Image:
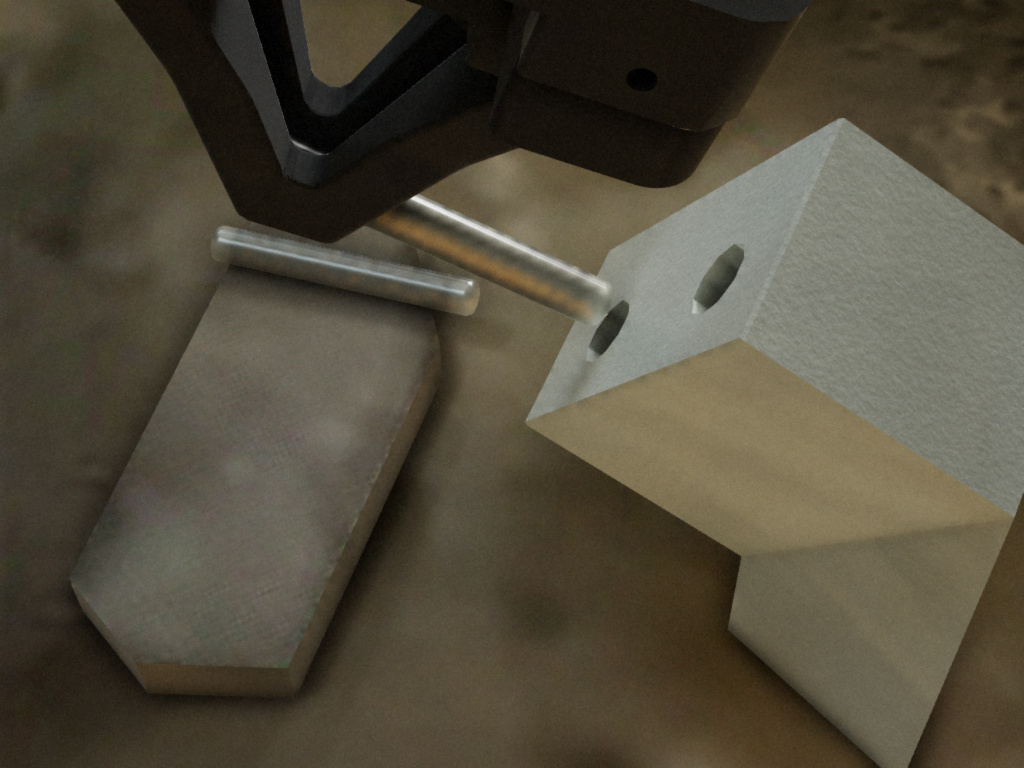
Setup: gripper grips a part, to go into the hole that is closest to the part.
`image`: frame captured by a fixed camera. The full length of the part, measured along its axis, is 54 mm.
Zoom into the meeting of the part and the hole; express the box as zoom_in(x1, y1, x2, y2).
zoom_in(400, 130, 690, 420)
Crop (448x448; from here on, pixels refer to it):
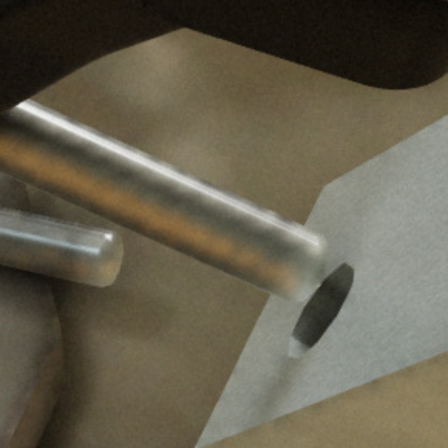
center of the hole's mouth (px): (321, 310)
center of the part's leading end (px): (315, 272)
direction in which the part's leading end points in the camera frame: [0.87, 0.37, 0.33]
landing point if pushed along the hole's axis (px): (331, 283)
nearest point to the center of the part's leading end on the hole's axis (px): (304, 299)
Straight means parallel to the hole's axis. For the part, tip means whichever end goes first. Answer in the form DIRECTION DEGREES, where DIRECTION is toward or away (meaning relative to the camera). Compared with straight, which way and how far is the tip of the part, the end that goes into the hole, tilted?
away 6
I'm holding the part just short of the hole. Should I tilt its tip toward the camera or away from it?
Toward the camera.
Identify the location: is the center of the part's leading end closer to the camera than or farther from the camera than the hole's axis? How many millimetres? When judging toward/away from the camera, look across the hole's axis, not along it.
2.1 mm farther
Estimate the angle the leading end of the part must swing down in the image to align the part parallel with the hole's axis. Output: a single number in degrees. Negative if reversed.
8
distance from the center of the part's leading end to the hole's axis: 3.4 mm
